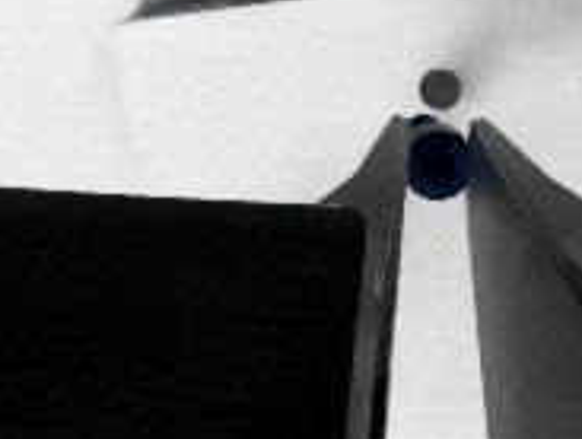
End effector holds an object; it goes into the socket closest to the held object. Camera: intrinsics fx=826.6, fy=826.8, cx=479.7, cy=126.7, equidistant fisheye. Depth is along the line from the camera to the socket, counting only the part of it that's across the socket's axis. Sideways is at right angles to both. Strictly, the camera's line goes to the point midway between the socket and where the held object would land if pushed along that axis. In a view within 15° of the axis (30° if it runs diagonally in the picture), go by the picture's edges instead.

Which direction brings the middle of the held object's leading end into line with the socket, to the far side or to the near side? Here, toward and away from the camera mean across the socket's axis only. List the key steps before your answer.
Leading end at (422, 132), socket at (440, 89)
Gap along the axis ≈ 7.4 mm
Pushed straight in, it lands at (426, 121)
Its miss has a component of 35.1 px to the far side
Scale that way ≈ 4.47 px/mm
Offset = 35.1 / 4.47 = 7.9 mm
So: near side
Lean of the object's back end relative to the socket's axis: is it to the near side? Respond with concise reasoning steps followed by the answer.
Leading end at (422, 132)
20 mm back along its center line: (433, 155)
If it were straight, that would be at (409, 168)
The difference has a component of 19.2 px to the near side
At about 5.07 px/mm, that's 19.2 / 5.07 = 3.8 mm
Its back end leans asin(3.8 / 20) = 11° that way, so its leading end points to the far side
So: yes
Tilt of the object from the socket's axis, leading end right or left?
left
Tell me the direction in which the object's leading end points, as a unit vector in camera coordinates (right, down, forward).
[-0.17, -0.20, 0.97]
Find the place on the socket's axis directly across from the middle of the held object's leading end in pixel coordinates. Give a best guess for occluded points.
(436, 99)
